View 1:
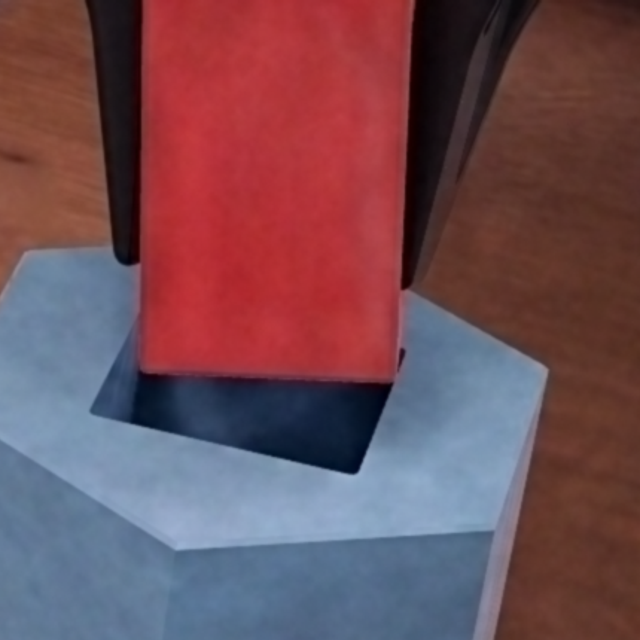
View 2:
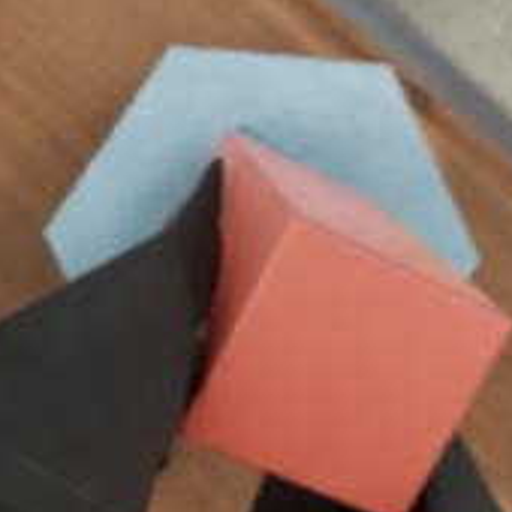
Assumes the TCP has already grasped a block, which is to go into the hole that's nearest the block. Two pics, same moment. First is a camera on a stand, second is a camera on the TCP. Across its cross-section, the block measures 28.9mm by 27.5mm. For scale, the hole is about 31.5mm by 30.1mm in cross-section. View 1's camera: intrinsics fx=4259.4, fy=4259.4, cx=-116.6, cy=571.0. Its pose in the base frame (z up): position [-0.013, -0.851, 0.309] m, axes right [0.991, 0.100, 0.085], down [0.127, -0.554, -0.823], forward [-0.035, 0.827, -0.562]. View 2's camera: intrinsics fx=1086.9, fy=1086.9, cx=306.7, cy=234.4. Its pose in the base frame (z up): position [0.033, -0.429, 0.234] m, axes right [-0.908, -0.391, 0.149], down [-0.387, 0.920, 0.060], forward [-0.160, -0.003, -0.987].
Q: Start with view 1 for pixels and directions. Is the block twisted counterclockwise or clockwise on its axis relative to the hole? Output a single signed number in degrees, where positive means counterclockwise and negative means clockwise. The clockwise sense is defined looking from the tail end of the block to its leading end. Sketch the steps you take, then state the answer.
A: Across its leading end, its midline runs from (149, 330) to (401, 340)
Matched to the hole, that would run from (152, 324) to (399, 347)
So it's rolled about 8° counterclockwise
Answer: 8
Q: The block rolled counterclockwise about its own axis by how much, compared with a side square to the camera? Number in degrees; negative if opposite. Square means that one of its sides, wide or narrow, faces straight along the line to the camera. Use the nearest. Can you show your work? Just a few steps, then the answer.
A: Across its leading end, its midline runs from (149, 330) to (401, 340)
Square to the camera, that would run from (149, 333) to (401, 338)
So it's rolled about 3° clockwise
Answer: -3
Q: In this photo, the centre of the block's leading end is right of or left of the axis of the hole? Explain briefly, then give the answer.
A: Leading end at (274, 335), hole at (250, 380)
Gap along the axis ≈ 6.9 mm
Pushed straight in, it lands at (266, 386)
Its miss has a component of 17.0 px right
Scale that way ≈ 8.63 px/mm
Offset = 17.0 / 8.63 = 2.0 mm
Answer: Right
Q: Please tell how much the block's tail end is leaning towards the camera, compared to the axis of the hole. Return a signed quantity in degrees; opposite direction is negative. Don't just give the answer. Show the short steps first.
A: Leading end at (274, 335)
30 mm back along its center line: (280, 87)
If it were straight, that would be at (311, 105)
The difference has a component of 18.3 px farther from the camera
At about 4.12 px/mm, that's 18.3 / 4.12 = 4.4 mm
Its tail end leans asin(4.4 / 30) = 8° that way, so its leading end points closer to the camera
Answer: -8
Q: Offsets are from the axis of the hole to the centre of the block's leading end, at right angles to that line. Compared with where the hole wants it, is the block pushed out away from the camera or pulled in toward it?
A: Pulled in
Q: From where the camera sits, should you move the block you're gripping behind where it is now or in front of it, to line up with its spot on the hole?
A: Behind
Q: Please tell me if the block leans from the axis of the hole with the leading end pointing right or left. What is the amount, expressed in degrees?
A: 7° right
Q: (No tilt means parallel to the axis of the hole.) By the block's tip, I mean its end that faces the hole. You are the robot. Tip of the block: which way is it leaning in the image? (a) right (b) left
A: a
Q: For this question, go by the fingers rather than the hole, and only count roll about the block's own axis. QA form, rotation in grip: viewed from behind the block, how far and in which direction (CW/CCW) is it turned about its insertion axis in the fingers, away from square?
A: 8° CCW
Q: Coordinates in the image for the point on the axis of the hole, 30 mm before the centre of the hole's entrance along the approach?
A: (286, 154)
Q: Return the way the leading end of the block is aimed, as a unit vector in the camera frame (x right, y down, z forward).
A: [0.02, 0.91, 0.42]
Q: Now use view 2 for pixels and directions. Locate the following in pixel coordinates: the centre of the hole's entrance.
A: (269, 247)
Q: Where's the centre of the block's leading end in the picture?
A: (265, 240)
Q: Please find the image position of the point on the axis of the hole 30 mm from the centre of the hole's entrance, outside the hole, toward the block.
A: (293, 262)
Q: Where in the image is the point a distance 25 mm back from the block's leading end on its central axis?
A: (293, 285)
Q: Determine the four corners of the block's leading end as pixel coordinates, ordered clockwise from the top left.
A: (225, 125), (380, 203), (303, 347), (147, 278)
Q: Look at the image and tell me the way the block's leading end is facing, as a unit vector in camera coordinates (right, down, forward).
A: [-0.19, -0.25, 0.95]
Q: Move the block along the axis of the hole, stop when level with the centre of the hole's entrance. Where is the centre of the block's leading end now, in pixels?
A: (260, 237)
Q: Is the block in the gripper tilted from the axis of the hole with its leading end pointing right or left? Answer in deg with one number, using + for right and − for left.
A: -3
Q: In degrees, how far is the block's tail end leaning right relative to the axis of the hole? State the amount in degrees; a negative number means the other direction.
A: 3
